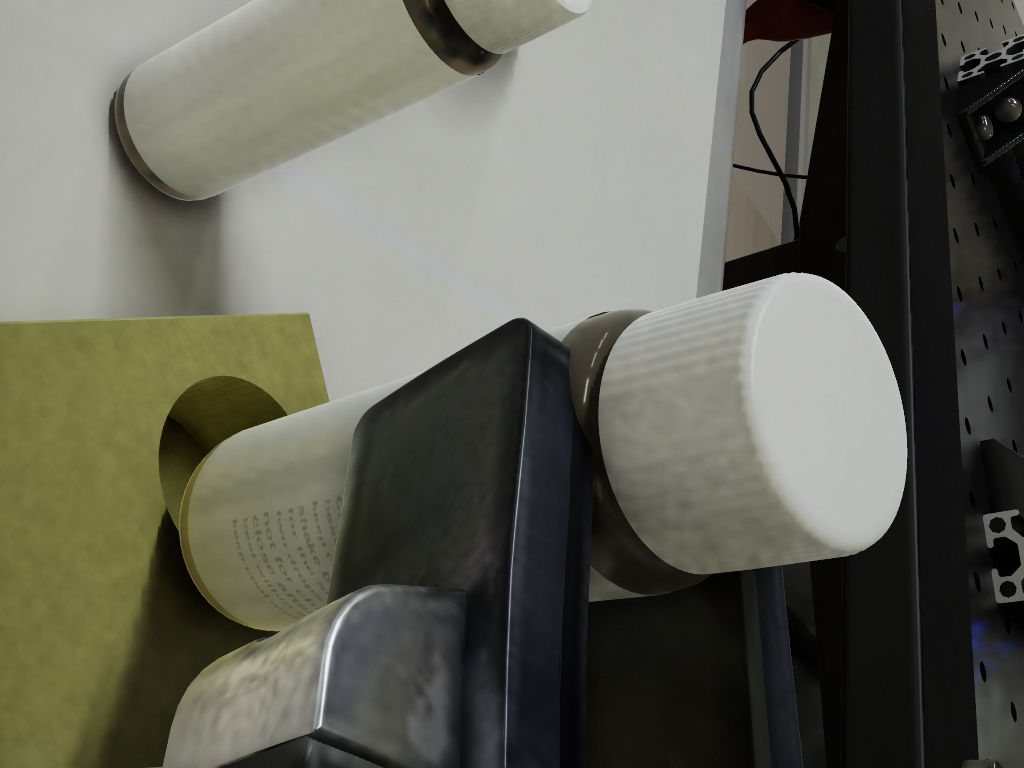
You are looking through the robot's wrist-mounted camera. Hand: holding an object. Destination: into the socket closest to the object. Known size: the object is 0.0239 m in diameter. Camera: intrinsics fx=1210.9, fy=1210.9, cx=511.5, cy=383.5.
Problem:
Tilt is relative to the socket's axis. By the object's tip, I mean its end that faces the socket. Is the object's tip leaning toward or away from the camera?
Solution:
It's leaning away from the camera.

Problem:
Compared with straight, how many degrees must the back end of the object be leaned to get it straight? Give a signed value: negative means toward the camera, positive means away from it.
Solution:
+13°

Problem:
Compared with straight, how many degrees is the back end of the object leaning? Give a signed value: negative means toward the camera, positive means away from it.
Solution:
-13°

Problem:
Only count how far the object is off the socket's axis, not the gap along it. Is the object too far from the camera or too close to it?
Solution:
Too close to the camera, by 2.9 mm.

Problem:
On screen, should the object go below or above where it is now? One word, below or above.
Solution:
above

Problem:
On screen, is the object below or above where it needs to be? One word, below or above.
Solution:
below

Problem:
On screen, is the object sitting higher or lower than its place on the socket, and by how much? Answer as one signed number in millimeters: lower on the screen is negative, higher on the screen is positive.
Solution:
-7.1 mm
